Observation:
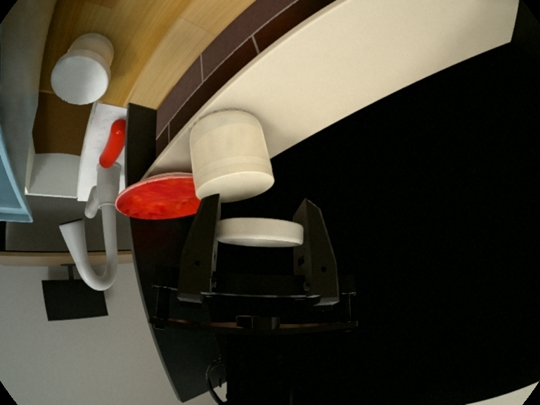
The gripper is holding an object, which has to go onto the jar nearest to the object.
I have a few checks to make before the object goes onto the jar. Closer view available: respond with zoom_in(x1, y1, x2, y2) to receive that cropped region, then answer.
zoom_in(130, 120, 310, 300)
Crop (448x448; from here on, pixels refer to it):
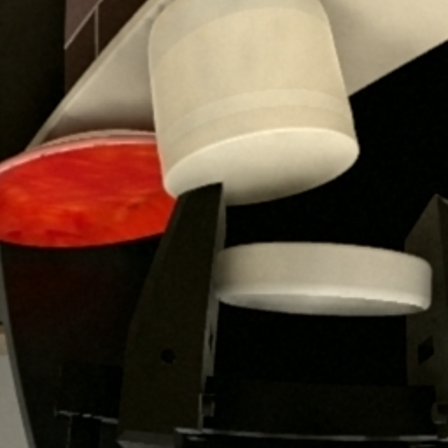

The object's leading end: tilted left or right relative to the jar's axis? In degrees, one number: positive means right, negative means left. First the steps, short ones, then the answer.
Leading end at (323, 265)
10 mm back along its center line: (320, 312)
If it were straight, that would be at (333, 311)
The difference has a component of 12.6 px left
At about 4.83 px/mm, that's 12.6 / 4.83 = 2.6 mm
Its tail end leans asin(2.6 / 10) = 15° that way, so its leading end points right
So: 15

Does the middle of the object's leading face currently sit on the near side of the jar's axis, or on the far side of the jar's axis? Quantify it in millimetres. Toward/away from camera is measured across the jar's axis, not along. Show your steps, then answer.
Leading end at (323, 265), jar at (262, 173)
Gap along the axis ≈ 18.5 mm
Pushed straight on, it lands at (305, 182)
Its miss has a component of 17.2 px to the far side
Scale that way ≈ 1.52 px/mm
Offset = 17.2 / 1.52 = 11.3 mm
So: 11.3 mm to the far side

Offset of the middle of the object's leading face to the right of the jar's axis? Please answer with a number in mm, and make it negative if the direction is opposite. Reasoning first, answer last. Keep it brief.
Leading end at (323, 265), jar at (262, 173)
Gap along the axis ≈ 18.5 mm
Pushed straight on, it lands at (305, 182)
Its miss has a component of 40.2 px right
Scale that way ≈ 4.81 px/mm
Offset = 40.2 / 4.81 = 8.4 mm
So: 8.4

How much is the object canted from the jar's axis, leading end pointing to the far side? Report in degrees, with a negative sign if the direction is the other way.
0

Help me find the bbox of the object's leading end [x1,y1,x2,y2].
[215, 242, 430, 280]

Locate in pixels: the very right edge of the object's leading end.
(429, 269)

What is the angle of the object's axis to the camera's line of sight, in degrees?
80

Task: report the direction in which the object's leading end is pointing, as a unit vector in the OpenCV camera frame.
[0.04, -0.96, 0.27]

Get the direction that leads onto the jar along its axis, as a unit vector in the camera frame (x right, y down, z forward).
[-0.22, -0.94, 0.25]
